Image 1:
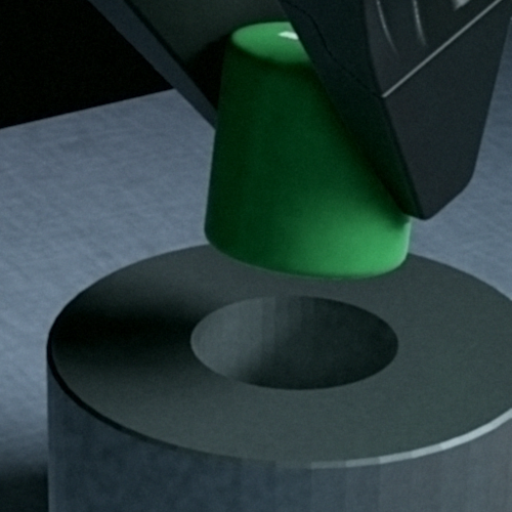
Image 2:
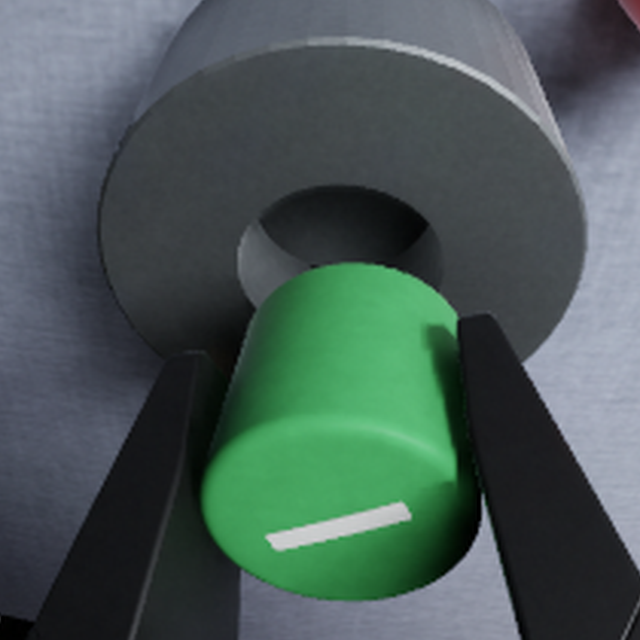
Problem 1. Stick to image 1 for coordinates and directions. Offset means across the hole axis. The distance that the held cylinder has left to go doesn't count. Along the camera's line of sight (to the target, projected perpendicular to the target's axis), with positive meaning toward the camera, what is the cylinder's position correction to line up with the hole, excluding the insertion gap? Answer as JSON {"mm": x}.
{"mm": -2.5}

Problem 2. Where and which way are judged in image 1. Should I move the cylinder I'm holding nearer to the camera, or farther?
I should move it farther.

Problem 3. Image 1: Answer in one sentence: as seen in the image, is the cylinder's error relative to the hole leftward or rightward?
Its error is rightward.

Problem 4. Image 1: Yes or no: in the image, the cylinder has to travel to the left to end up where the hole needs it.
Yes

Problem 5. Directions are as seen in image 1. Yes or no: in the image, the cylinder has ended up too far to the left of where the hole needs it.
No

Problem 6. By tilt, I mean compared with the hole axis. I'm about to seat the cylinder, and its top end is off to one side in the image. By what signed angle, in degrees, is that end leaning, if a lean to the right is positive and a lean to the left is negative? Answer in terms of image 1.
6°

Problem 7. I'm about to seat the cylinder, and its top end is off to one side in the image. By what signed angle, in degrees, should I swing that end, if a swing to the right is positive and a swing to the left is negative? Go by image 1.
-6°

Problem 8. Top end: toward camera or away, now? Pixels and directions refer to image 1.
away

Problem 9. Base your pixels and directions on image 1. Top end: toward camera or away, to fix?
toward
